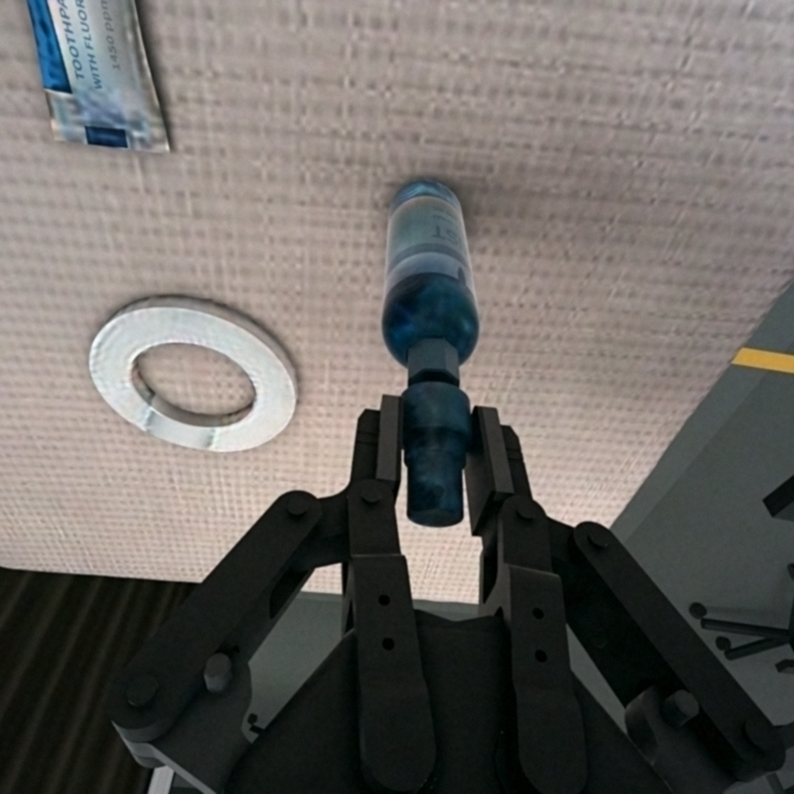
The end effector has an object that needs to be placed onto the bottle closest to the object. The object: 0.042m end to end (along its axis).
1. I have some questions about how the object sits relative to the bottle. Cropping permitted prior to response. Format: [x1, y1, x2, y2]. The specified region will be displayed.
[300, 320, 530, 550]
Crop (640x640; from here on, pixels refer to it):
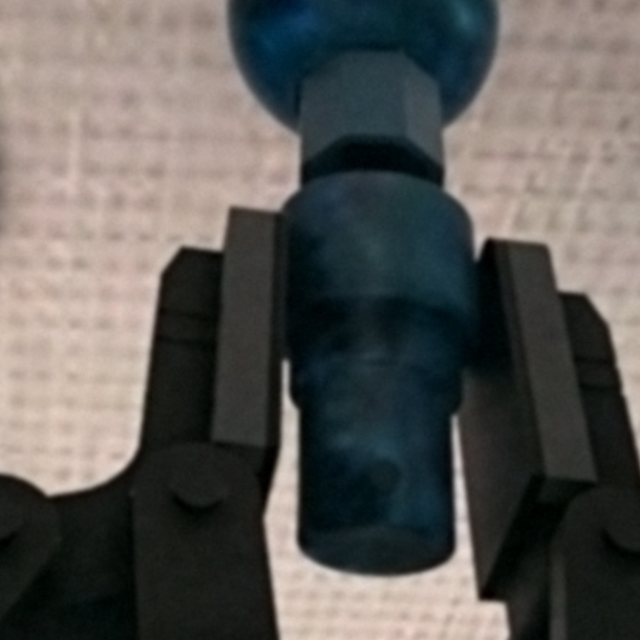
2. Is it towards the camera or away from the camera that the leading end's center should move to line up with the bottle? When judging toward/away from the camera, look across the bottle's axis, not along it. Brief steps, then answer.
Leading end at (374, 224), bottle at (371, 191)
Gap along the axis ≈ 3.6 mm
Pushed straight on, it lands at (373, 204)
Its miss has a component of 13.6 px away from the camera
Scale that way ≈ 5.92 px/mm
Offset = 13.6 / 5.92 = 2.3 mm
Answer: towards
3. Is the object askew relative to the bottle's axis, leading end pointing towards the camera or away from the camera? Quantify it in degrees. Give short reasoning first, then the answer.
If it were straight, the object would be seen about 44° from end-on
It's seen about 56° from end-on
Its back end leans 56 - 44 = 12° away from the camera, so its leading end points towards the camera
Answer: 12° towards
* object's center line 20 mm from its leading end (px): (371, 369)
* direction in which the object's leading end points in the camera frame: [0.06, -0.83, 0.56]
